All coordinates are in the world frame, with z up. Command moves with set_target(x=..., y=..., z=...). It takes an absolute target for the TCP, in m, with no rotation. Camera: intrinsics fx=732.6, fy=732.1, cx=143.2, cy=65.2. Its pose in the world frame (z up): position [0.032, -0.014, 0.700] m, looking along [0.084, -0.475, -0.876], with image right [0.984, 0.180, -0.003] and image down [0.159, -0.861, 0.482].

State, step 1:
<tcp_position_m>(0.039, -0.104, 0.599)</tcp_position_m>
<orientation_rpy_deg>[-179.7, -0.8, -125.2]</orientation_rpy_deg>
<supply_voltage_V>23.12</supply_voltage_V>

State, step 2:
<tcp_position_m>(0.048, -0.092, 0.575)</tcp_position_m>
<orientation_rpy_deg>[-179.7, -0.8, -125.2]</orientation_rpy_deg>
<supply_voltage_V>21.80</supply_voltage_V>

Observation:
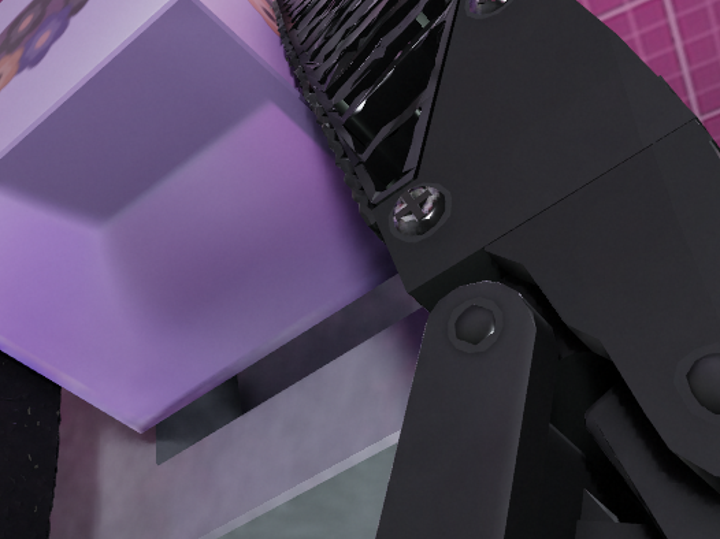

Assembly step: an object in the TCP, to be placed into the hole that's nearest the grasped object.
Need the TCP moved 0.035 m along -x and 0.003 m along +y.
set_target(x=0.013, y=-0.089, z=0.575)
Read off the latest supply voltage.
21.80 V
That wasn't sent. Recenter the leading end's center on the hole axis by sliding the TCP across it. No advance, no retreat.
set_target(x=0.048, y=-0.091, z=0.575)
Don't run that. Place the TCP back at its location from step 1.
set_target(x=0.039, y=-0.104, z=0.599)
